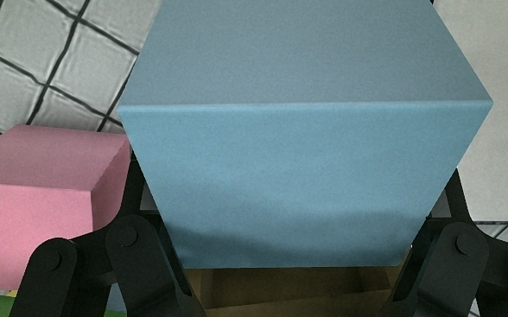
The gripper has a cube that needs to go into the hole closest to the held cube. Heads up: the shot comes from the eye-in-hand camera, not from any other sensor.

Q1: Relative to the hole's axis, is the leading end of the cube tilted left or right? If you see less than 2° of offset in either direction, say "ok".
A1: ok

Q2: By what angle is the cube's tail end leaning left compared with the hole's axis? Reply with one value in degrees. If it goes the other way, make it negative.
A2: 1

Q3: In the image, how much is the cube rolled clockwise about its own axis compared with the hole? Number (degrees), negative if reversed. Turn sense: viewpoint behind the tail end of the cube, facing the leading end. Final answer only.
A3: 6

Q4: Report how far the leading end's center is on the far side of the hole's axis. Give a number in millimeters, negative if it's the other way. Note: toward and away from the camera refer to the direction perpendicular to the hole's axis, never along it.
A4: -3.5

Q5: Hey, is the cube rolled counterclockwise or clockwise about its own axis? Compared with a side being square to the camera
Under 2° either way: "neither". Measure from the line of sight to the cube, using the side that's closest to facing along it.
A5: Counterclockwise

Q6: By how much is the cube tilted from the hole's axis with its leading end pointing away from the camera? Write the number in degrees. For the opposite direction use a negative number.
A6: -1

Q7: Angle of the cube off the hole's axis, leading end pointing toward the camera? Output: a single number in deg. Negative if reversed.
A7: 1

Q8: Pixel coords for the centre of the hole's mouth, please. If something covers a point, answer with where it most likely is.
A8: [285, 215]

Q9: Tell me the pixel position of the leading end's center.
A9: [287, 182]

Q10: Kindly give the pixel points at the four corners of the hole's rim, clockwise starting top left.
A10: [204, 157], [347, 146], [392, 290], [199, 309]

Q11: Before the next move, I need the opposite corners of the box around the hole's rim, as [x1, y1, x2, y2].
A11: [199, 146, 392, 309]

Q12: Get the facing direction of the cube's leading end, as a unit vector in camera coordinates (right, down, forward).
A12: [0.02, 0.68, 0.73]

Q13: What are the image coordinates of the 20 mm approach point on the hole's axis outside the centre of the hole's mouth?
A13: [286, 190]

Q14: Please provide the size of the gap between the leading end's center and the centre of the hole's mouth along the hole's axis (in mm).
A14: 31.0 mm

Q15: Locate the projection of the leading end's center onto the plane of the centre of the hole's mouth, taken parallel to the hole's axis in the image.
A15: [285, 221]

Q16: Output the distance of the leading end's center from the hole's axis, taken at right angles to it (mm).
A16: 3.5 mm
